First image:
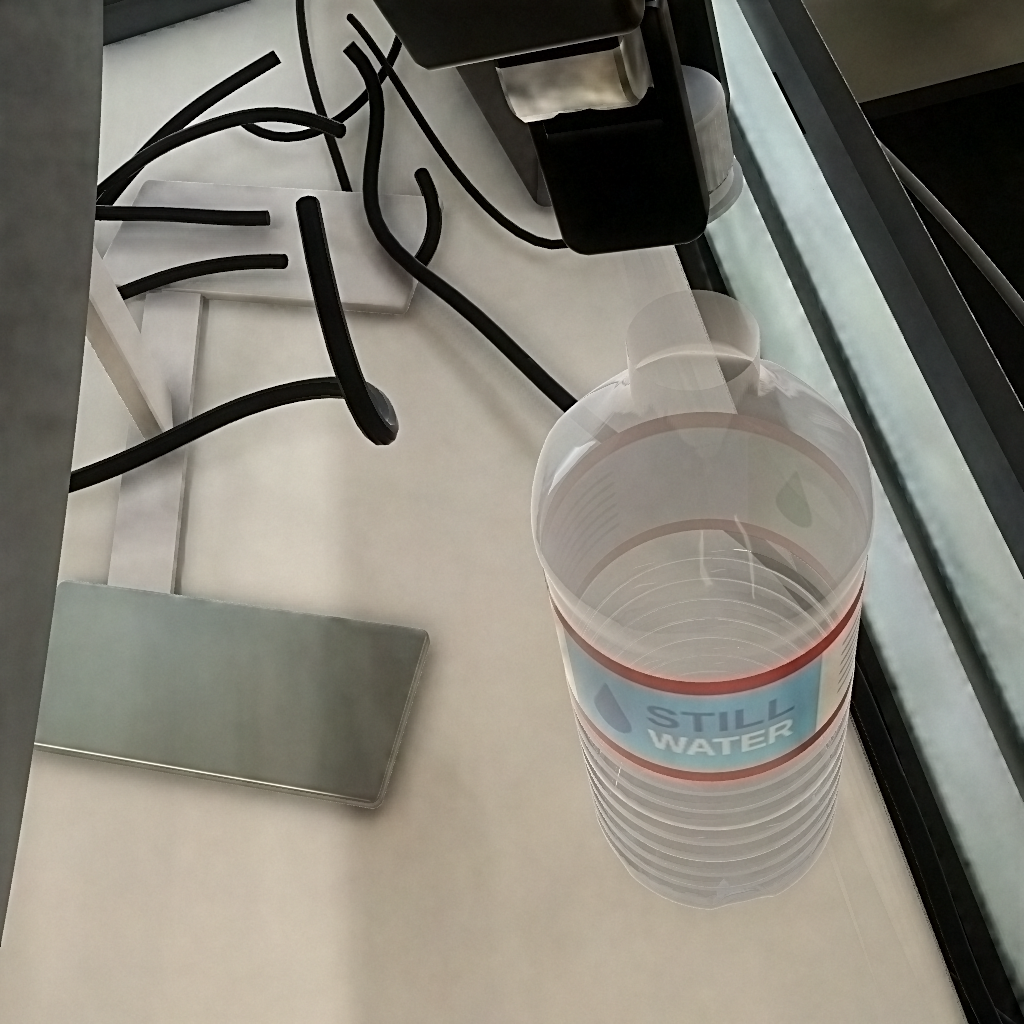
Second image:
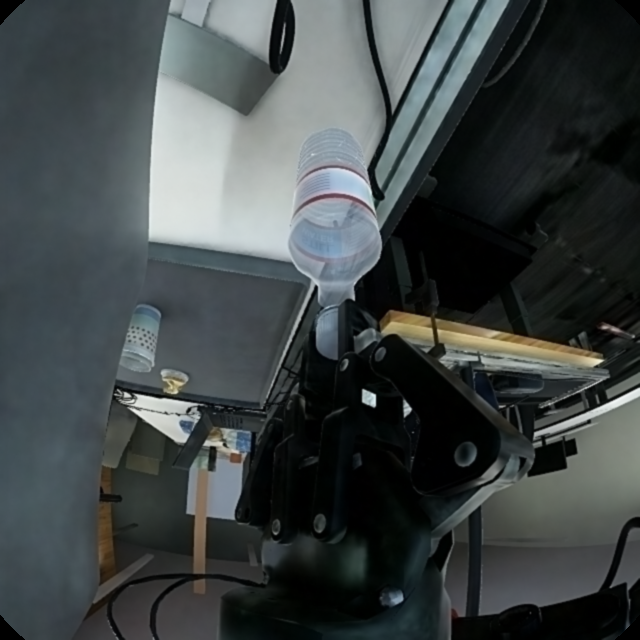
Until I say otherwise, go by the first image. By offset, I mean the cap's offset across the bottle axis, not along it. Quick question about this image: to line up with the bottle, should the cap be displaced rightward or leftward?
It should be displaced rightward.
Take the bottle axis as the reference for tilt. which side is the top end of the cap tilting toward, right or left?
left
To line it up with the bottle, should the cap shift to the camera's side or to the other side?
the camera's side
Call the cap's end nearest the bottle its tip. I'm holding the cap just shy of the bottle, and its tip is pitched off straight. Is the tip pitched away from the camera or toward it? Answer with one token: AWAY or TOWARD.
TOWARD
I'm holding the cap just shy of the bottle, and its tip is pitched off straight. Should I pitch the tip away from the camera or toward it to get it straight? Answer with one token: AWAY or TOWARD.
AWAY
